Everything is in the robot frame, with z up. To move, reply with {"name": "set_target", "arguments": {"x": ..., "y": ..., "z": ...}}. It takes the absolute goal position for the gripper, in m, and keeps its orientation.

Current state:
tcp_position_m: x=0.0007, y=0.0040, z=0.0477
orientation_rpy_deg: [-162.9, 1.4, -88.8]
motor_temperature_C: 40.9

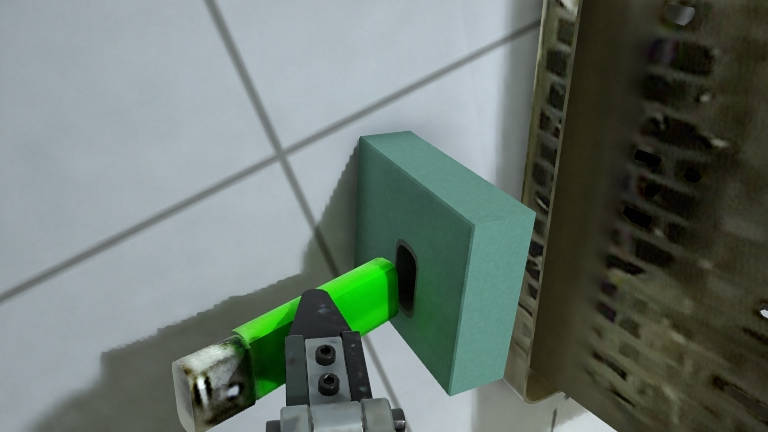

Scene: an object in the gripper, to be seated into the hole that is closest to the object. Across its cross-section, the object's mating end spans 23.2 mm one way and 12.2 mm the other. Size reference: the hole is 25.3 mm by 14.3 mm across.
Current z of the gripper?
0.0477 m
